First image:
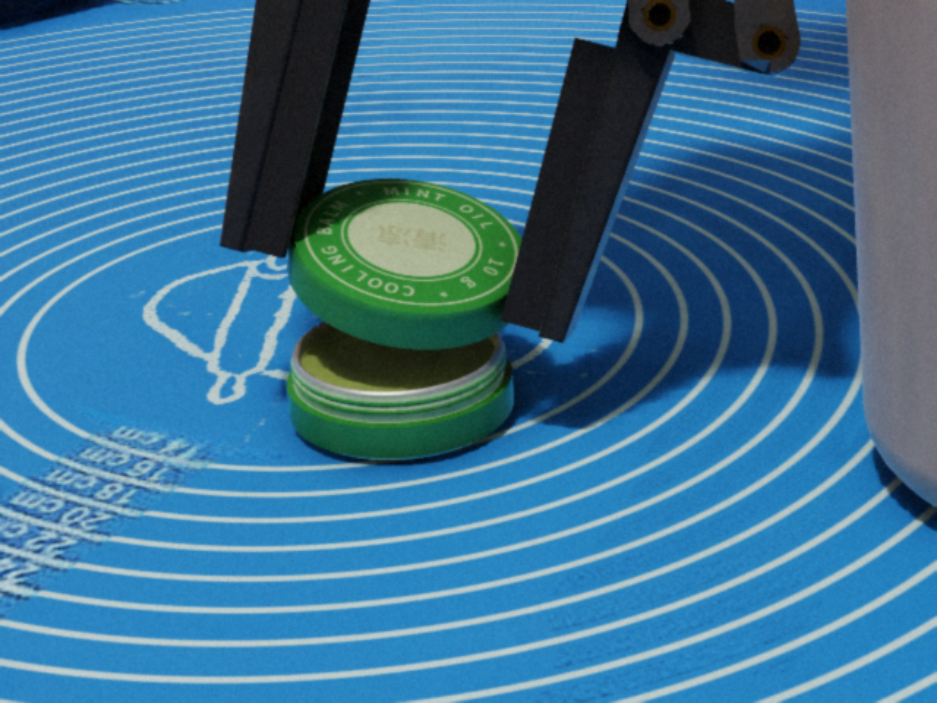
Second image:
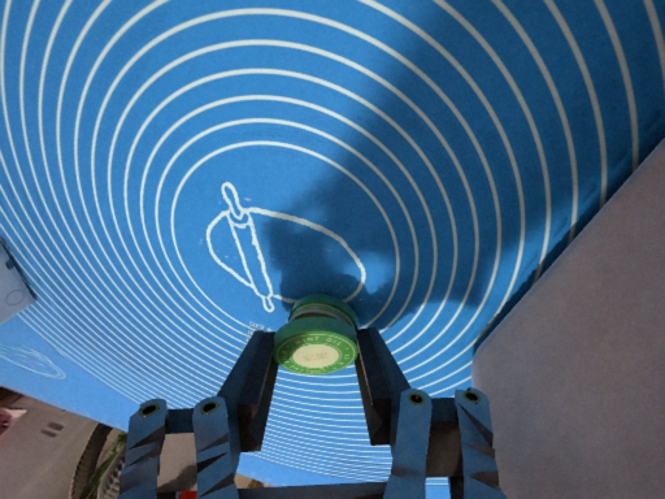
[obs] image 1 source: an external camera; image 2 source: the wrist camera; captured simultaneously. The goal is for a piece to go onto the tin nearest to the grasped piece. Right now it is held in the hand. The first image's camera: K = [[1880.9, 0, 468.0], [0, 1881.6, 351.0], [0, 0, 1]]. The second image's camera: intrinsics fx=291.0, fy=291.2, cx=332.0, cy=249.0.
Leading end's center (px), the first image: [406, 276]
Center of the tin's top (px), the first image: [397, 345]
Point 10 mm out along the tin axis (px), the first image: [394, 298]
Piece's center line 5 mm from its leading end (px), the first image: [409, 255]
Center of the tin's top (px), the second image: [320, 336]
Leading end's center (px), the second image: [315, 341]
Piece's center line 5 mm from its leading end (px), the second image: [315, 349]
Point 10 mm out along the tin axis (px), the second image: [316, 349]
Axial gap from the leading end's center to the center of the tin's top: 11 mm
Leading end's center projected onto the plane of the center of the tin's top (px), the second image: [320, 326]
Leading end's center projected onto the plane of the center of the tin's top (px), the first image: [409, 327]
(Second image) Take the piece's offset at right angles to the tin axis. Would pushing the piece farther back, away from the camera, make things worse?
No
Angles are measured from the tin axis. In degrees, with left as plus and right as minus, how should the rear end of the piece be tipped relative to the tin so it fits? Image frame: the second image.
+15°
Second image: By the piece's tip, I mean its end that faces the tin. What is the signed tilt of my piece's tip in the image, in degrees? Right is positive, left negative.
-15°
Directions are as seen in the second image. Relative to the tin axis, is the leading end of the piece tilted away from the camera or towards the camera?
Towards
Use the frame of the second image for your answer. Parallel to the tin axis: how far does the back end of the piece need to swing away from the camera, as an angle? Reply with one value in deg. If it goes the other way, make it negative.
-6
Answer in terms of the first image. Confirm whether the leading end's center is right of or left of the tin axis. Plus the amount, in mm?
3 mm right
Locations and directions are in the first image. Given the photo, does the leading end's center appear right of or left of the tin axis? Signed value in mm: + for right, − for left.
3
